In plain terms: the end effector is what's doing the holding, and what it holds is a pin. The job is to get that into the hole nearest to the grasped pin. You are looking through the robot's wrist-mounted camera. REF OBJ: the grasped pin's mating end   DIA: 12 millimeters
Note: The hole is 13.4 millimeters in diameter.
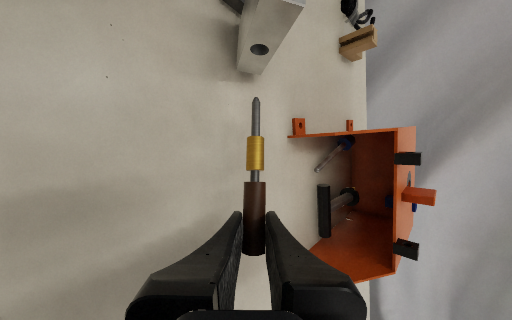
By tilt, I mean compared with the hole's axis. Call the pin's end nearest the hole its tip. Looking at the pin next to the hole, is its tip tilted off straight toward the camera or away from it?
Its tip is tilted off away from the camera.
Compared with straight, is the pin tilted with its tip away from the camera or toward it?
It's tilted with its tip away from the camera.
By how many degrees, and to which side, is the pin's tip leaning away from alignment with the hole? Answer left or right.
3 degrees, left
